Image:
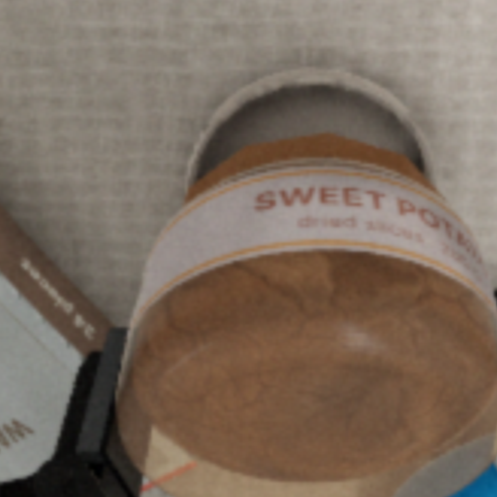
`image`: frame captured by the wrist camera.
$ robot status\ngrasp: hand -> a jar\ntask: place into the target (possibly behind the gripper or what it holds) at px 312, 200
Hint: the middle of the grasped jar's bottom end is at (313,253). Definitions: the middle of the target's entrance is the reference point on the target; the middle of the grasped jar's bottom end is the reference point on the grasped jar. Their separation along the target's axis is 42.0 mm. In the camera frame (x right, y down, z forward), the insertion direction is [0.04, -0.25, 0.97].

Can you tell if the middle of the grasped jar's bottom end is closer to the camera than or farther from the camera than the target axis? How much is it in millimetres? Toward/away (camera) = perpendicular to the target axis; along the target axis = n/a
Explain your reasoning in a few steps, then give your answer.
Leading end at (313,253), target at (312,200)
Gap along the axis ≈ 42.0 mm
Pushed straight in, it lands at (310,191)
Its miss has a component of 9.4 px closer to the camera
Scale that way ≈ 2.83 px/mm
Offset = 9.4 / 2.83 = 3.3 mm
So: closer, 3.3 mm
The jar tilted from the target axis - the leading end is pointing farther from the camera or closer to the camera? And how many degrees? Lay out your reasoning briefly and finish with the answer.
Leading end at (313,253)
50 mm back along its center line: (316,407)
If it were straight, that would be at (318,369)
The difference has a component of 41.4 px farther from the camera
At about 3.6 px/mm, that's 41.4 / 3.6 = 11.5 mm
Its back end leans asin(11.5 / 50) = 13° that way, so its leading end points closer to the camera
So: closer, 13°
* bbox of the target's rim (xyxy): [193, 84, 430, 301]
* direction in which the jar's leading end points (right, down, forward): [0.04, -0.47, 0.88]
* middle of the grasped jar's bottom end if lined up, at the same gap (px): (315,264)
